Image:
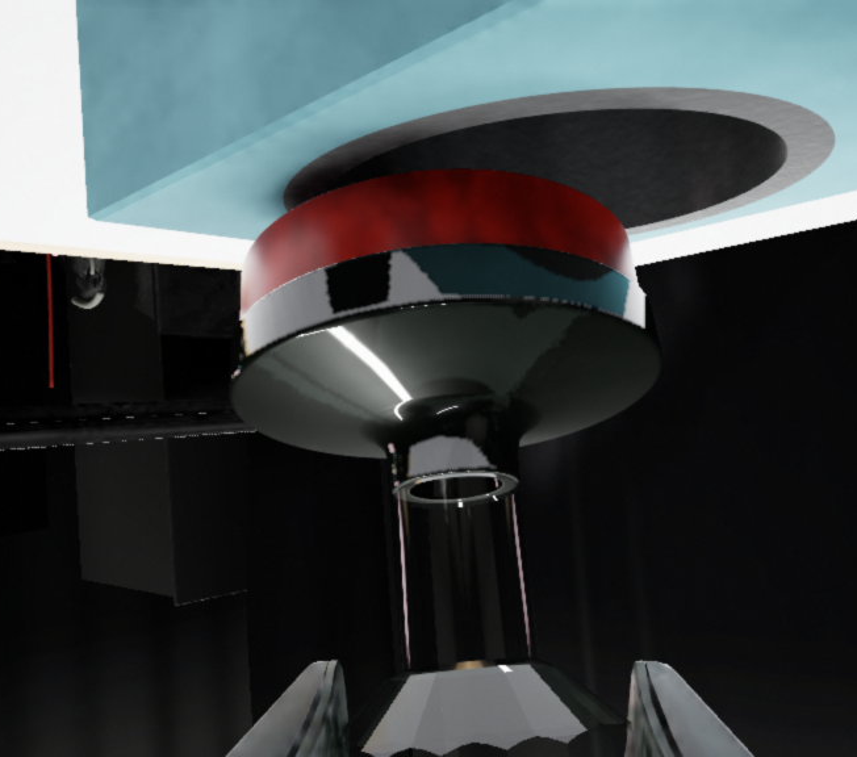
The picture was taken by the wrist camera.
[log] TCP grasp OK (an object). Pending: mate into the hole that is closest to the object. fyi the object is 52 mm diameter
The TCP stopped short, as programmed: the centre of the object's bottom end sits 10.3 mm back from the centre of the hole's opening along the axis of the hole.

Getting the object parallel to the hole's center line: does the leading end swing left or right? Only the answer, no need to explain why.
right
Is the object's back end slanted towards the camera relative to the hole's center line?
yes
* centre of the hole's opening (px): (550, 193)
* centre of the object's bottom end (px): (438, 282)
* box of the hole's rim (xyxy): [326, 108, 786, 243]
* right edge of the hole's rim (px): (776, 172)
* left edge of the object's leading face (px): (250, 303)
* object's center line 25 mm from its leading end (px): (454, 468)
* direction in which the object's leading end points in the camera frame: [-0.09, -0.93, 0.36]
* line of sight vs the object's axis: 62°
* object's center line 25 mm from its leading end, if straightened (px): (453, 475)
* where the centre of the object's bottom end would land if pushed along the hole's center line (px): (432, 203)
